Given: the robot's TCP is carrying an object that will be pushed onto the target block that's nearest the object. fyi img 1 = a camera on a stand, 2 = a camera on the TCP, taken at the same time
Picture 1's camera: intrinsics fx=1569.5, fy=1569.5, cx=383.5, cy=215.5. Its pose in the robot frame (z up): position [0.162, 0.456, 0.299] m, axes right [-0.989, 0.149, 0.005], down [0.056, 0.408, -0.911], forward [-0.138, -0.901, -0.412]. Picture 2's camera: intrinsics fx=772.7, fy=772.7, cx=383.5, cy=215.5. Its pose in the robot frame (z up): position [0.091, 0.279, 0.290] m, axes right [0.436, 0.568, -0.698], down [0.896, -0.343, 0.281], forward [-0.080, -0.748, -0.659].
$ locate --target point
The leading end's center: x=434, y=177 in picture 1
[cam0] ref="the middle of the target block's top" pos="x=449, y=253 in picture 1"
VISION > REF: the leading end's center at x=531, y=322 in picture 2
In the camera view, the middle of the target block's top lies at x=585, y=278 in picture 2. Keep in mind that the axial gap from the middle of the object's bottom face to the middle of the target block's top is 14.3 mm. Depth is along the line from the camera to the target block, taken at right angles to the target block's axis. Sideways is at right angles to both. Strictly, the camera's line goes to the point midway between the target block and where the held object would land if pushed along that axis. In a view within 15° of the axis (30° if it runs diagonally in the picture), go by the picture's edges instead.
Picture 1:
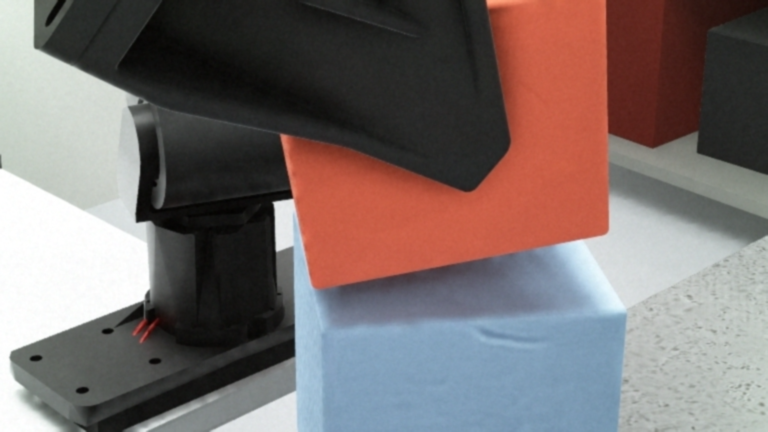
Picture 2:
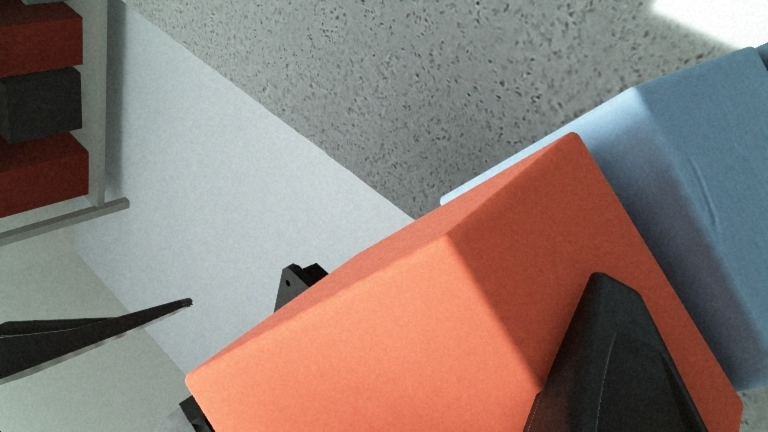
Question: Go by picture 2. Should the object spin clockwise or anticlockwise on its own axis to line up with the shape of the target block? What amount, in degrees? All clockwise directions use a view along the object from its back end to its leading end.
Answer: Clockwise, 0.4 degrees
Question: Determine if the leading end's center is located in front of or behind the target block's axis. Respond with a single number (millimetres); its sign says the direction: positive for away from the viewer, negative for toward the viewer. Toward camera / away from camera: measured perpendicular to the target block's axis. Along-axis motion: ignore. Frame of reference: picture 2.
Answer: 5.5
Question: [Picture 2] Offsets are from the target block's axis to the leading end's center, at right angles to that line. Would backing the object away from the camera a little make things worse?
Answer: Yes
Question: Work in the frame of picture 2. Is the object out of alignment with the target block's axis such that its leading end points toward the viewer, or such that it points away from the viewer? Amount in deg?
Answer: Away, 11.9 degrees
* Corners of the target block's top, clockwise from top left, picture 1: x=291, y=204, x=555, y=190, x=630, y=309, x=321, y=330
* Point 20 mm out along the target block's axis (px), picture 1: x=451, y=159
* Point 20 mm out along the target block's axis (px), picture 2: x=527, y=315
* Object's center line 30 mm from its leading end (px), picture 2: x=469, y=404
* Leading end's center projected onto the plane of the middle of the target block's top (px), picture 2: x=571, y=296
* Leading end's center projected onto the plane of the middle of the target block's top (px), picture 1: x=432, y=243
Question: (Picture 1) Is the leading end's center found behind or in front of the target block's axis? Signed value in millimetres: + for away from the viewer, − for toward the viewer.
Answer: 4.6
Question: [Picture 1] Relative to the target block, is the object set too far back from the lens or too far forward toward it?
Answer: Too far back from the lens, 4.6 mm.
